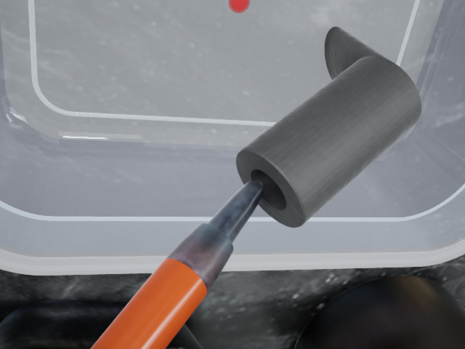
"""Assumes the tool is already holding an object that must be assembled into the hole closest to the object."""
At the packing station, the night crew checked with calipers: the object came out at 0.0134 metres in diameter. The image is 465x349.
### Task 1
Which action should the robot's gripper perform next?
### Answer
Tilt the object's rear end 10.3° up in the image and 13.5° away from the camera, pivoting on its leading end. Move the object 3.1 mm down in the image and 1.5 mm away from the camera. Then guide it straight in.
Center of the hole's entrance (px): (268, 189)
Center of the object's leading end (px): (259, 183)
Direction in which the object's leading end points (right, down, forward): [0.53, -0.63, 0.57]
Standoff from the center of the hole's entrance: 1.3 mm
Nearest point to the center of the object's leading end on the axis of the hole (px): (265, 192)
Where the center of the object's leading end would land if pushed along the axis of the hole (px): (262, 180)
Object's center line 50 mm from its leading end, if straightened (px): (115, 300)
